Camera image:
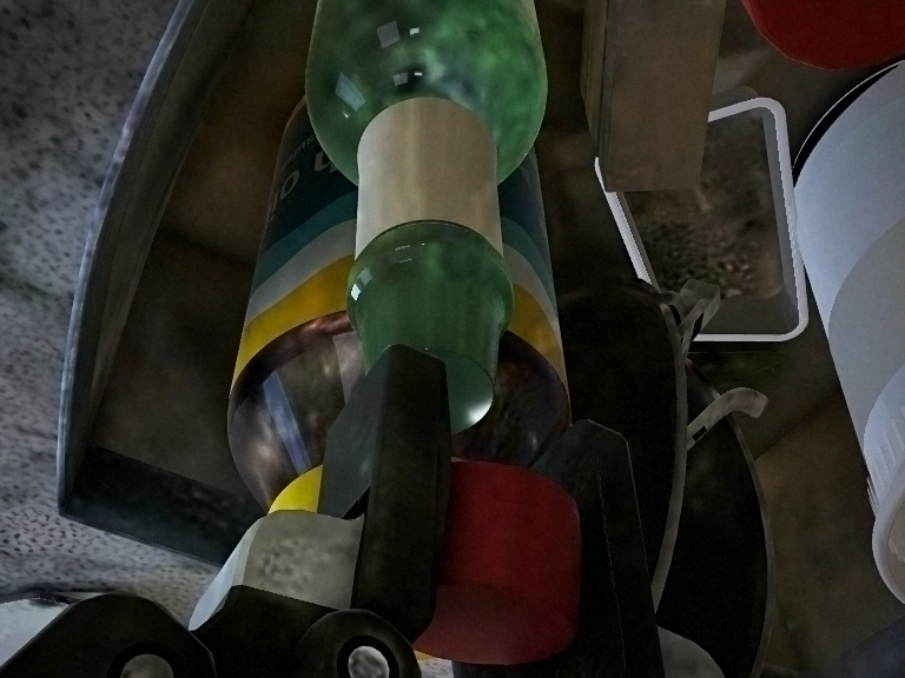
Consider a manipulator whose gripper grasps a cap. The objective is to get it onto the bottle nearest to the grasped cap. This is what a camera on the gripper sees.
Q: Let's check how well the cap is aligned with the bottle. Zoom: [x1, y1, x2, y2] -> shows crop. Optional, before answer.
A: [230, 238, 670, 678]
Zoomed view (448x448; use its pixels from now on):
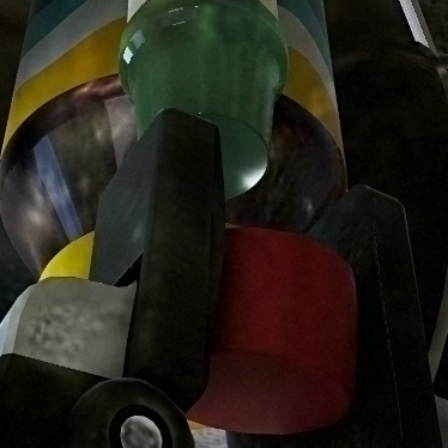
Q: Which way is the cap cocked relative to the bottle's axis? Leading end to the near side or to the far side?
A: near side
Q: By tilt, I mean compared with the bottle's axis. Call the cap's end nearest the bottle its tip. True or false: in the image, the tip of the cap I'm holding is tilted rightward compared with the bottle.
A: True
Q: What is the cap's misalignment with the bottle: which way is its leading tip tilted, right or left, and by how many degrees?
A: Right, 8 degrees
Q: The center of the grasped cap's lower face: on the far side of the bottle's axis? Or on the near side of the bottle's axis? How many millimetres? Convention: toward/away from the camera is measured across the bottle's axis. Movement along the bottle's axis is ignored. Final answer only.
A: near side, 2 mm
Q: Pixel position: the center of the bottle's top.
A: (204,160)
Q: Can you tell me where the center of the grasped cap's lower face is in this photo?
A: (258,277)
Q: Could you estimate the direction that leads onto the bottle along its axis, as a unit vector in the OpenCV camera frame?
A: [-0.02, -0.68, 0.73]
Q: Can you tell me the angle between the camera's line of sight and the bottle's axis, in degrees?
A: 46°
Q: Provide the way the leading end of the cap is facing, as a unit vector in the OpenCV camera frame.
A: [0.11, -0.78, 0.61]
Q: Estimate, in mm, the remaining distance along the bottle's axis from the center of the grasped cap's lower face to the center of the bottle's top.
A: 22 mm
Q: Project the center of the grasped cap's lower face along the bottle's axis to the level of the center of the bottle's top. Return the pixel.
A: (251,147)
